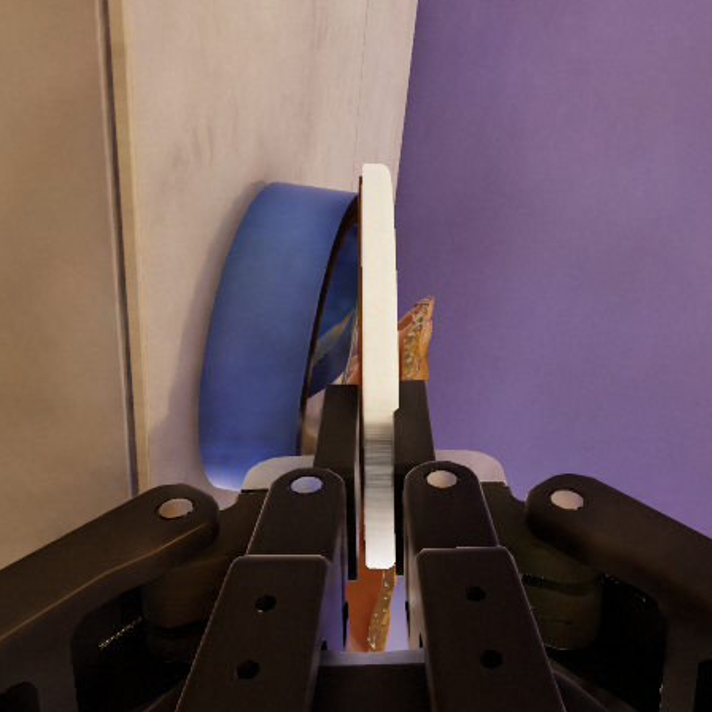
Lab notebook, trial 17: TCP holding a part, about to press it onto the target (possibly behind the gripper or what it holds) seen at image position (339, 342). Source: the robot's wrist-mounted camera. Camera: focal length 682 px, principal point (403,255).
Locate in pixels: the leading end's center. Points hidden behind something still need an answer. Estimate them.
(361,357)
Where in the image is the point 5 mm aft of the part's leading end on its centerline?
(379,357)
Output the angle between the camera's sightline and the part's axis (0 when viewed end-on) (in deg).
89.2°
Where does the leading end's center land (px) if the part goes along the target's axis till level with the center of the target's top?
(323,351)
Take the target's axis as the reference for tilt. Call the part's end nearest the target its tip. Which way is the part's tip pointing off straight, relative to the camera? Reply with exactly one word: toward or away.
toward
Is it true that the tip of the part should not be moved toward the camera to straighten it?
Yes
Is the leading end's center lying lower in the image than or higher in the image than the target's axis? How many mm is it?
Lower, 3.3 mm
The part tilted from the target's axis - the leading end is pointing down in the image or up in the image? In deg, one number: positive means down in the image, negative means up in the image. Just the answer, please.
10.4
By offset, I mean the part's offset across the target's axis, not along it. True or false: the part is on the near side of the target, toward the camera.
True
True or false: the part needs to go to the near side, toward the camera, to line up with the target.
False
